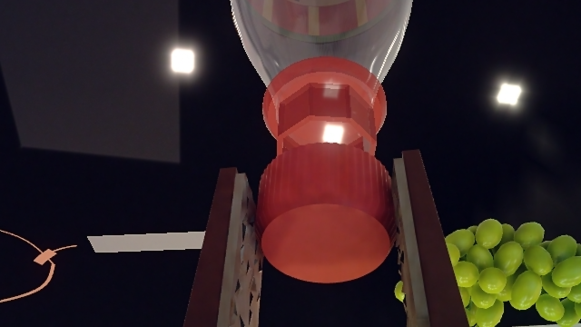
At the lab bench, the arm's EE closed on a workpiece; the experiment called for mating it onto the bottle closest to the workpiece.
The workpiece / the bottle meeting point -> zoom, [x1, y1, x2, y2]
[180, 60, 410, 290]
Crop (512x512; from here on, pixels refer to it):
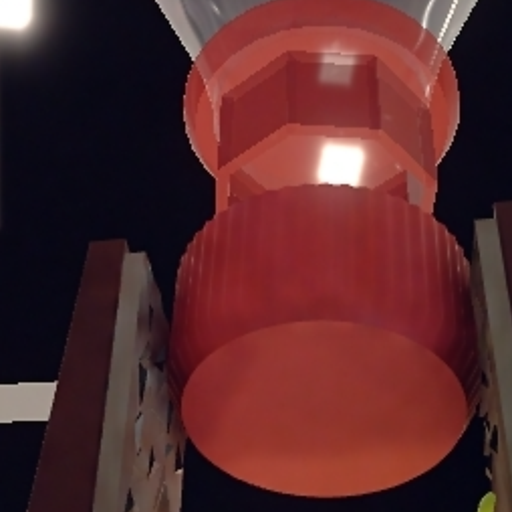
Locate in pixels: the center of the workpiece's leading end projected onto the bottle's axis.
(325, 276)
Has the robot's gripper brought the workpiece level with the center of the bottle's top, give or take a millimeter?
no
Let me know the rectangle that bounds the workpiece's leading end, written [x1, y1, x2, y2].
[177, 182, 471, 383]
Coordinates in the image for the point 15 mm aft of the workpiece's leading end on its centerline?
(323, 406)
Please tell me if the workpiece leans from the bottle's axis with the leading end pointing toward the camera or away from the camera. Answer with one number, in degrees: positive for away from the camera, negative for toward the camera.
0
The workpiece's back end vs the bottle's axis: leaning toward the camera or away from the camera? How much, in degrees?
0 degrees
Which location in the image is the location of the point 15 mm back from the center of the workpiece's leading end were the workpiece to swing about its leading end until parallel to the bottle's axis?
(326, 406)
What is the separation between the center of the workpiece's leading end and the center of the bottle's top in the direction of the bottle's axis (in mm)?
10 mm
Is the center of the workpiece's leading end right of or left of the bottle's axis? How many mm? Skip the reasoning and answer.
0 mm
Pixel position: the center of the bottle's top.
(323, 210)
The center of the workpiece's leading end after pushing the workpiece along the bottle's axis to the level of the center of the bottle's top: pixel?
(321, 224)
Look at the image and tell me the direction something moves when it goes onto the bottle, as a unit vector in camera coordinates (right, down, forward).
[0.02, -0.70, 0.72]
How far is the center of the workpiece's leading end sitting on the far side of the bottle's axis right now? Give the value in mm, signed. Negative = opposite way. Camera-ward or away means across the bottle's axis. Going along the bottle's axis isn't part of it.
2
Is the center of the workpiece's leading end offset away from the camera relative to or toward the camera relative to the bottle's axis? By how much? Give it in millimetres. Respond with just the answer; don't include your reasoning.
away, 2 mm
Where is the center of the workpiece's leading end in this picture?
(323, 290)
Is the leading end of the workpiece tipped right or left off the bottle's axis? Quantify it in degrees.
right, 1 degree
